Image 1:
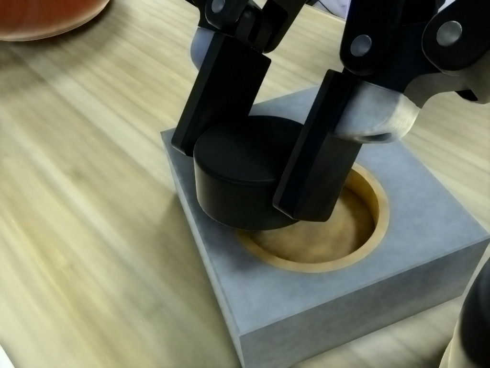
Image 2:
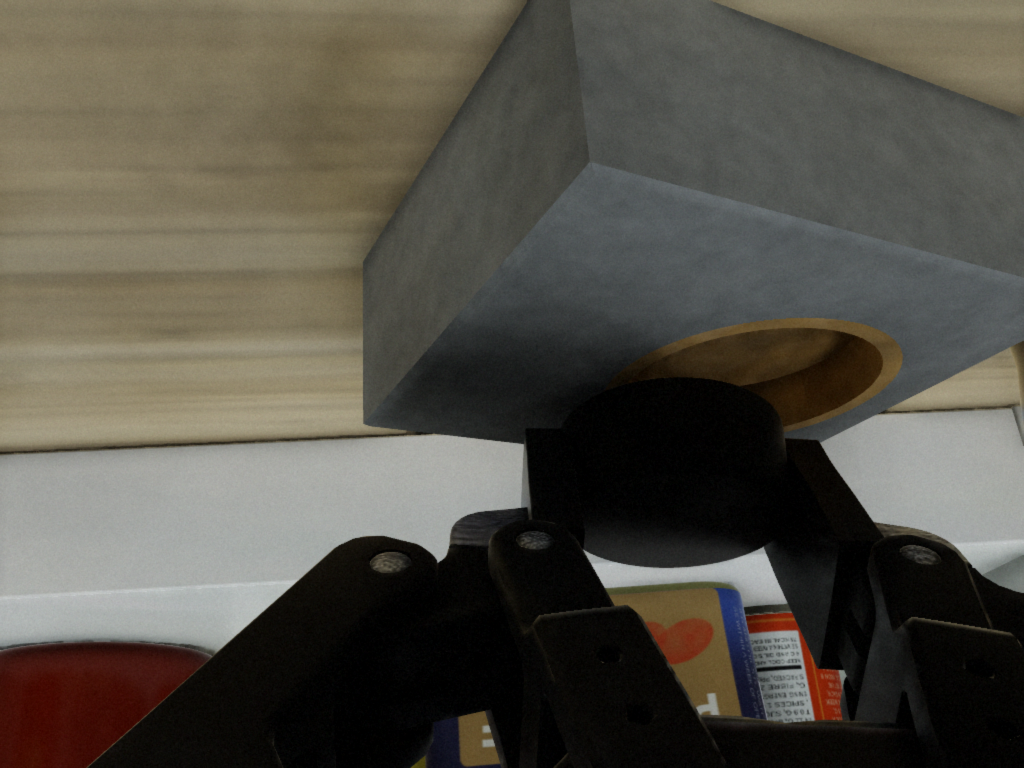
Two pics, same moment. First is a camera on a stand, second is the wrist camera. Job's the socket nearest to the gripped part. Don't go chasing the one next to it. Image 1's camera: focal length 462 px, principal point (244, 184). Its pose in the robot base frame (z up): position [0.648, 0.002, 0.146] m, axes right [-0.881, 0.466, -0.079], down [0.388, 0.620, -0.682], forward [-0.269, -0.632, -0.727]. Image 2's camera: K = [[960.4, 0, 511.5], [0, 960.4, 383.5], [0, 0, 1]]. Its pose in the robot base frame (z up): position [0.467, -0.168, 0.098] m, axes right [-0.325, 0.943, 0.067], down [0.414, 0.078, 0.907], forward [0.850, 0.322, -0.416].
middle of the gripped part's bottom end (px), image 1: (258, 189)
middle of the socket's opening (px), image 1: (307, 204)
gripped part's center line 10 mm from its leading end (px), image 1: (258, 163)
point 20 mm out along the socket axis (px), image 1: (309, 158)
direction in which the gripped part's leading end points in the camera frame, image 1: [0.03, 0.80, 0.59]
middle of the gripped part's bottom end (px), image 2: (668, 438)
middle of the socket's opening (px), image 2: (748, 388)
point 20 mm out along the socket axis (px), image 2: (768, 501)
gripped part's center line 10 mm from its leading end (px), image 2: (672, 488)
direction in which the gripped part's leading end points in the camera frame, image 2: [0.02, -0.83, 0.56]
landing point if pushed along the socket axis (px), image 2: (664, 412)
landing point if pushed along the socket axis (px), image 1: (259, 200)
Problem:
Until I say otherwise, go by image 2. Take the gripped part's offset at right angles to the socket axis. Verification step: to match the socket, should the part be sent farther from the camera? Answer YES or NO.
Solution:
NO
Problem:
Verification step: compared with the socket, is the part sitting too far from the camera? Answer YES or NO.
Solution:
YES
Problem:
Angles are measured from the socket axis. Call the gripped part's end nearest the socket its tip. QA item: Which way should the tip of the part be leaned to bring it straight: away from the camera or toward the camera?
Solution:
The tip should be leaned 10° toward the camera.
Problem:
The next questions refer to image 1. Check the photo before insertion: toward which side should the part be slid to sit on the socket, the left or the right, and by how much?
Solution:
The right, 15.3 mm
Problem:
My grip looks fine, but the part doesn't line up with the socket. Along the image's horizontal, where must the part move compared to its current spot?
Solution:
To the right of it.
